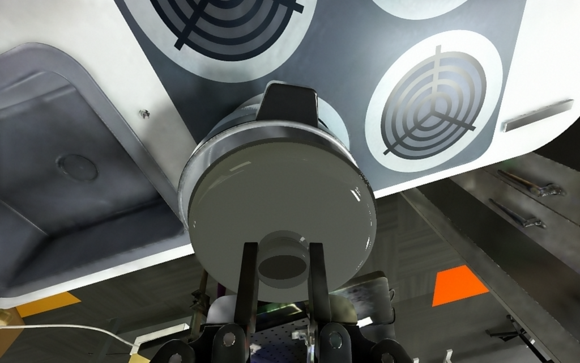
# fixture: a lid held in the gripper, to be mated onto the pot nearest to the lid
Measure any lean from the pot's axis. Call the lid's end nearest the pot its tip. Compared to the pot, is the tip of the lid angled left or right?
Right.
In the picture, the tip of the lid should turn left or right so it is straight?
left
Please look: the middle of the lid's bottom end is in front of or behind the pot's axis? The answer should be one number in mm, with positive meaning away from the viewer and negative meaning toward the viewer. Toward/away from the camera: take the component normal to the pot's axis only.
+6
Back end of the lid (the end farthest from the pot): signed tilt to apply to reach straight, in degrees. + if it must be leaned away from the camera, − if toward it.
7°
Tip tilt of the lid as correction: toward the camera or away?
As correction, the tip should be tilted 7° toward the camera.
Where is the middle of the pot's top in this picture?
[274, 211]
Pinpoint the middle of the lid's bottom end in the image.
[283, 227]
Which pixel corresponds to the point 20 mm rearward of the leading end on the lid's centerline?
[283, 249]
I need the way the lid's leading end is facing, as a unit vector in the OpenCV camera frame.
[-0.02, -0.44, 0.90]
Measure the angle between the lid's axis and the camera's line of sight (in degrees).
38 degrees
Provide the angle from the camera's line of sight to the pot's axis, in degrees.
40 degrees
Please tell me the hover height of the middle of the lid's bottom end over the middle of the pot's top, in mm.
11 mm
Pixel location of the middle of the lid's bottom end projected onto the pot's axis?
[275, 222]
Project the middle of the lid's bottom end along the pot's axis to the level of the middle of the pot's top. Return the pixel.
[282, 216]
